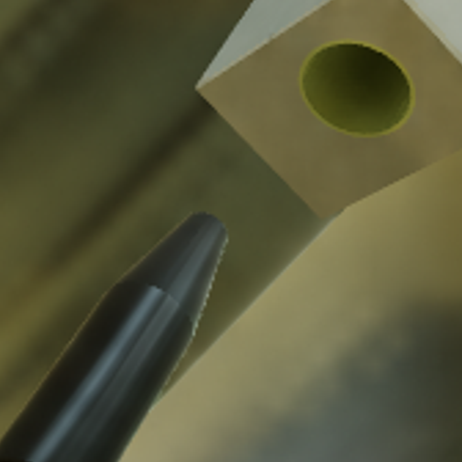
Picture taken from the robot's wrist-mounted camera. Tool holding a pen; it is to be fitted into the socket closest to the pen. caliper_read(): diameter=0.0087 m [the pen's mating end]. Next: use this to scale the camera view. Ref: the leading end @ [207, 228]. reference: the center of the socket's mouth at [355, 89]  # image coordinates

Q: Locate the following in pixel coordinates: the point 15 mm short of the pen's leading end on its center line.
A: [132, 342]

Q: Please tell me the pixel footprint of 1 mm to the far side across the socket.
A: 9.0

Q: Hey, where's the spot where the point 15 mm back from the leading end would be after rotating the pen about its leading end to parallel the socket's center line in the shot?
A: [133, 344]

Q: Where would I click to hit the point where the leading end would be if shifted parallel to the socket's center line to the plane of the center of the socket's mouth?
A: [278, 115]

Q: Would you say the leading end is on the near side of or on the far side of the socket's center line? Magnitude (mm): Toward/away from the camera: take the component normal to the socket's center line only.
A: 7 mm to the far side

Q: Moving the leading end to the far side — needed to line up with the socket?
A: No

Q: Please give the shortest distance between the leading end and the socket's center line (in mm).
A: 8
